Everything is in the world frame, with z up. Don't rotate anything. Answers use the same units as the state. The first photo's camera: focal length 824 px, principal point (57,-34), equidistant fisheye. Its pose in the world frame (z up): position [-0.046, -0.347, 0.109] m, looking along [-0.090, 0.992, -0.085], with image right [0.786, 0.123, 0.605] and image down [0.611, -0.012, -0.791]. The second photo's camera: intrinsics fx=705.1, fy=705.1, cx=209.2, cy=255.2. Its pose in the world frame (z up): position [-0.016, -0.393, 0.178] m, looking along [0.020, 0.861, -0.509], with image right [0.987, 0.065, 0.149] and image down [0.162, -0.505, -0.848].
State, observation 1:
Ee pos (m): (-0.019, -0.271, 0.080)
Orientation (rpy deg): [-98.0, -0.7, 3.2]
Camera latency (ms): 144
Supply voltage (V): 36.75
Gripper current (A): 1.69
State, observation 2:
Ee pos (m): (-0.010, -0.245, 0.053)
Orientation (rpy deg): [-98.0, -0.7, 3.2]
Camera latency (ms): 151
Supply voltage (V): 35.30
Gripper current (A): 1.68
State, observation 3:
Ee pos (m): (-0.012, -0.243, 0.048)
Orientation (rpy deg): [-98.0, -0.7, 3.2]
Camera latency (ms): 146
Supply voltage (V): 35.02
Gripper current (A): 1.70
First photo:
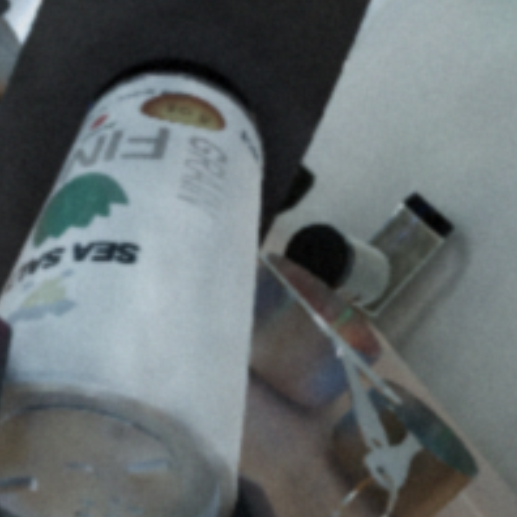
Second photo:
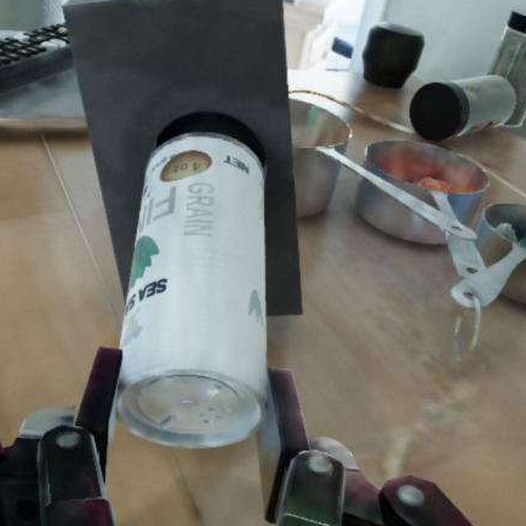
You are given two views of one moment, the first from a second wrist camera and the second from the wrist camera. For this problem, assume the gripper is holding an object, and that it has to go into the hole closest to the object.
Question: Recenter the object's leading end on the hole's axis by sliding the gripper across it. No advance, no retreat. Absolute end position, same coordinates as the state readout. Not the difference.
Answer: (-0.012, -0.243, 0.047)
